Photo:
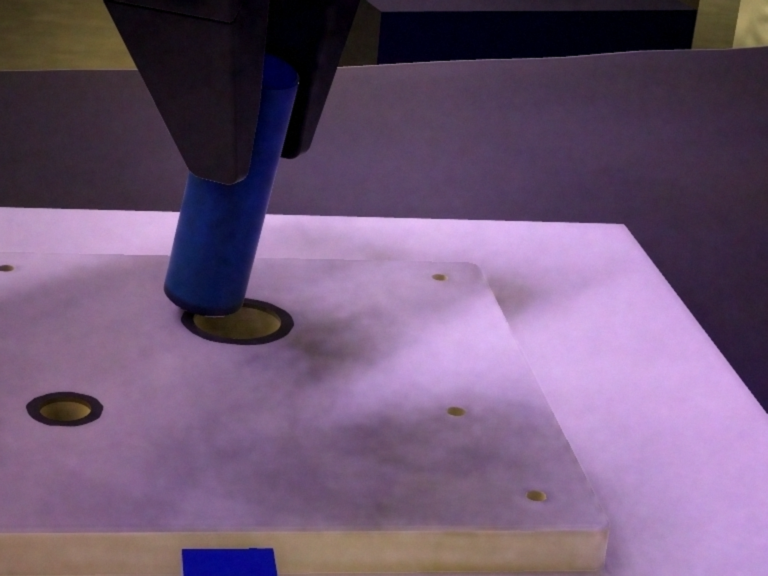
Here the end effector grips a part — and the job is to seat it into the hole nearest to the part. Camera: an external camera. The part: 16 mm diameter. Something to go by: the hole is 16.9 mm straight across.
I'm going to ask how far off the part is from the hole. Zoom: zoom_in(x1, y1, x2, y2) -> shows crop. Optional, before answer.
zoom_in(70, 130, 350, 410)
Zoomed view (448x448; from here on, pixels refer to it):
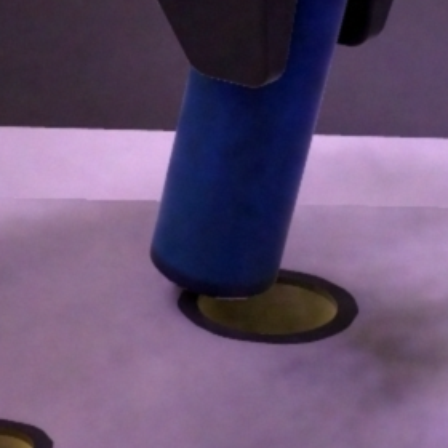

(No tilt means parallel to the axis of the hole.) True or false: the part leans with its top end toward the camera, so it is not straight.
True

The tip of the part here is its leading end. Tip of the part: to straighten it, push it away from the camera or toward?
Toward

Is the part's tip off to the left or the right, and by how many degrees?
The left, 9°

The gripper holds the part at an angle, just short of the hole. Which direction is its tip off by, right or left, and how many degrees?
Left, 9 degrees

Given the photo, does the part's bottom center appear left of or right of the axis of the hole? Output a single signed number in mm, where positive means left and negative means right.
6.9

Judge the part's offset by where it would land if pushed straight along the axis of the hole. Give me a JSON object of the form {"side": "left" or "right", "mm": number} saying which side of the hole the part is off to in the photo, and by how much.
{"side": "left", "mm": 6.9}

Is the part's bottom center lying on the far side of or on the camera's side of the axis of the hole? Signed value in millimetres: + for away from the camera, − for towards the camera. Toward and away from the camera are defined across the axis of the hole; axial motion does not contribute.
4.3

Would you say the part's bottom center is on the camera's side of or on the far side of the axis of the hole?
Far side
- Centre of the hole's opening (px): (267, 304)
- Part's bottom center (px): (213, 265)
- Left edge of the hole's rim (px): (197, 301)
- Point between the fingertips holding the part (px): (287, 53)
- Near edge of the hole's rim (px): (267, 334)
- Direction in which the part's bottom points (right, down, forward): [-0.25, 0.84, 0.48]
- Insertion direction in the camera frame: [-0.08, 0.92, 0.39]
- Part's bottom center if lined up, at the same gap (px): (269, 282)
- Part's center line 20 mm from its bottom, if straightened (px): (219, 113)
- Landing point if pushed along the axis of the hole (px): (212, 287)
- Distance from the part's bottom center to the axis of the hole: 8.1 mm
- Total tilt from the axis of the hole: 12 degrees
